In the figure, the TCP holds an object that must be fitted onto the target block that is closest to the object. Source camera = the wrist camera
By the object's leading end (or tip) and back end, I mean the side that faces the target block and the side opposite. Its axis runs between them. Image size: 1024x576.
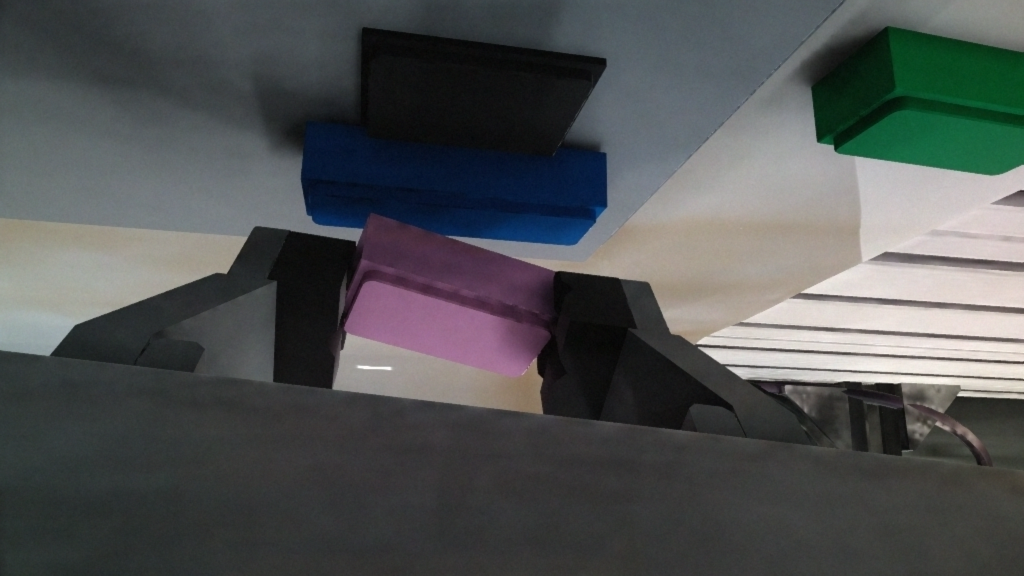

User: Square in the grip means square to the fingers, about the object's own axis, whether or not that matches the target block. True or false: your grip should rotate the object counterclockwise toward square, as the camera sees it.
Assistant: True
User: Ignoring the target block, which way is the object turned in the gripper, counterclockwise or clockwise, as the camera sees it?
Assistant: It's turned clockwise in the gripper.
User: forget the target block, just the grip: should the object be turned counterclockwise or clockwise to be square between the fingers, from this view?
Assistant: counterclockwise
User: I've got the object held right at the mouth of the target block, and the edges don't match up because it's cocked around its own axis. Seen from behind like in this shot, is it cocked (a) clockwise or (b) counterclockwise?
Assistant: a
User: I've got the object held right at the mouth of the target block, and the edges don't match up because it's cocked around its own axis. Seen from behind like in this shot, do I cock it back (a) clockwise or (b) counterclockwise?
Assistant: b
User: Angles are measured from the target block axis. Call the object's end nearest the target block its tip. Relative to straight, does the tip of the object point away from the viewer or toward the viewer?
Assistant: away
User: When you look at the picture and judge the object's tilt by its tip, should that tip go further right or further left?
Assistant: The tip should go further left.
